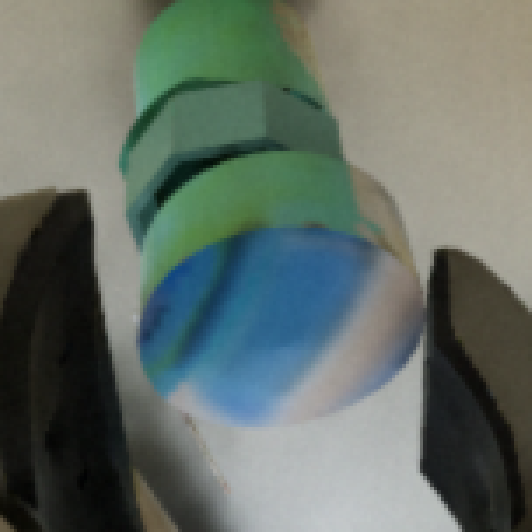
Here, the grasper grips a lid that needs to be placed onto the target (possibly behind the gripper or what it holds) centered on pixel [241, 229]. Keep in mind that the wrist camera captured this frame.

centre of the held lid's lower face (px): (271, 260)
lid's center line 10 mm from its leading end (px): (273, 320)
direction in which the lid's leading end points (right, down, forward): [0.03, -0.71, 0.70]
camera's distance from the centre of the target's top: 13.9 cm
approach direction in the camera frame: [0.00, -0.77, 0.63]
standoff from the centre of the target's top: 5.3 mm
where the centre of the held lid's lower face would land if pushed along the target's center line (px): (269, 228)
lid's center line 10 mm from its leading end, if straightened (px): (274, 325)
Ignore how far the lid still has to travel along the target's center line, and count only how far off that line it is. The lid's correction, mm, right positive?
-3.3 mm
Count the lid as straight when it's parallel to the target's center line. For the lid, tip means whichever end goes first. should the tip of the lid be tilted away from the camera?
no
